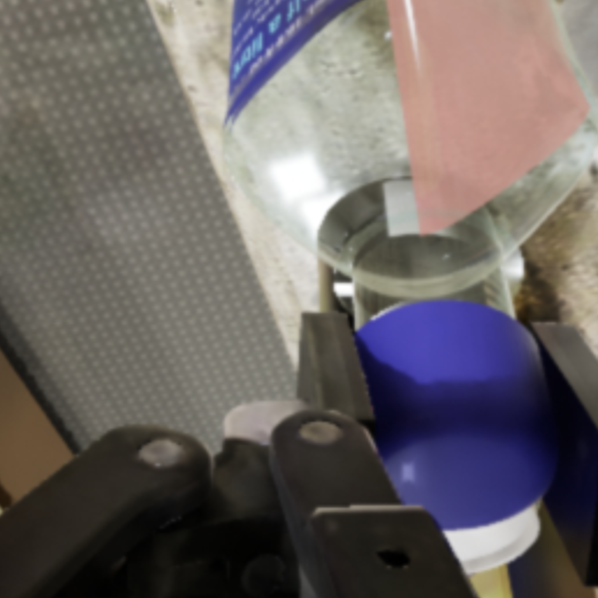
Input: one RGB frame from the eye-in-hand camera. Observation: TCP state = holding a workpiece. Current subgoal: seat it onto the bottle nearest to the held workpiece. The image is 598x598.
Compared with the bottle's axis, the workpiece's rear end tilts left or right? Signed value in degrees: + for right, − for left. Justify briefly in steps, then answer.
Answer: Leading end at (437, 367)
20 mm back along its center line: (455, 482)
If it were straight, that would be at (454, 487)
The difference has a component of 2.1 px right
At about 7.22 px/mm, that's 2.1 / 7.22 = 0.3 mm
Its rear end leans asin(0.3 / 20) = 1° that way, so its leading end points left
=> 1
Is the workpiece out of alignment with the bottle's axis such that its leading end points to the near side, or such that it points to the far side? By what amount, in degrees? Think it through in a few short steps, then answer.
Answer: If it were straight, the workpiece would be seen about 55° from end-on
It's seen about 51° from end-on
Its rear end leans 55 - 51 = 4° to the near side, so its leading end points to the far side
=> 4° to the far side
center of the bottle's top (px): (437, 346)
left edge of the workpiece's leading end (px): (337, 378)
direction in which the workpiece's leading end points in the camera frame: [0.04, -0.59, 0.81]
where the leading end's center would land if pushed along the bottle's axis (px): (434, 347)
